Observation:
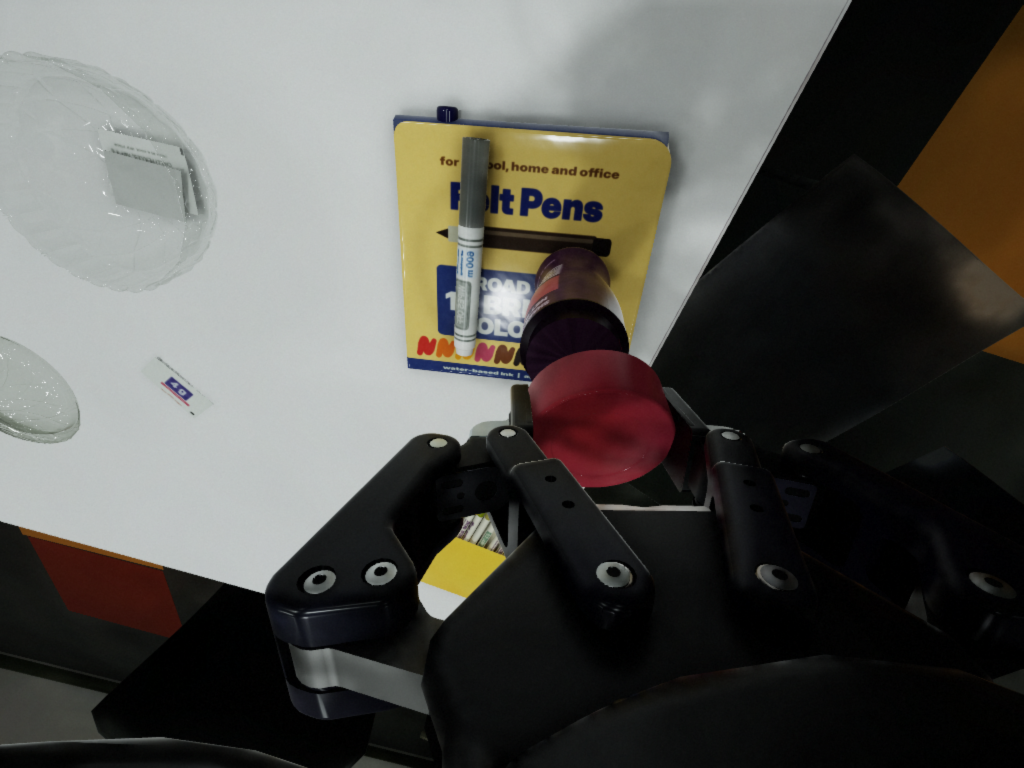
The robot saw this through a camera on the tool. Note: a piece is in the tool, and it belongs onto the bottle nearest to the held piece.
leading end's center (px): (592, 403)
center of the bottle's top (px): (573, 362)
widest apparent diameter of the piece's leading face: 138 px
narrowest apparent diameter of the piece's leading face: 97 px
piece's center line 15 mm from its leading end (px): (597, 433)
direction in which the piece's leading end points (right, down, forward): [0.02, -0.66, 0.75]
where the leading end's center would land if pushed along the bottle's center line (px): (588, 358)
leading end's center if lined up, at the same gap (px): (574, 407)
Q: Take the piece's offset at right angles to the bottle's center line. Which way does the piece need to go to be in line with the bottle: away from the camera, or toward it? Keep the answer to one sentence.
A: It needs to go away from the camera.
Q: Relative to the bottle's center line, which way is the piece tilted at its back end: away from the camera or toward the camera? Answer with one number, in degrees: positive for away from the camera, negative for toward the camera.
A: 11.0
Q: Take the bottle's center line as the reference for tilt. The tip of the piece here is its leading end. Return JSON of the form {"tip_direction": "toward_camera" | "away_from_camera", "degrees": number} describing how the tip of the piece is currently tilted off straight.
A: {"tip_direction": "toward_camera", "degrees": 11.0}
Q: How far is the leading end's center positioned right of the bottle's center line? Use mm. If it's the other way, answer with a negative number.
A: 6
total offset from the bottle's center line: 7 mm
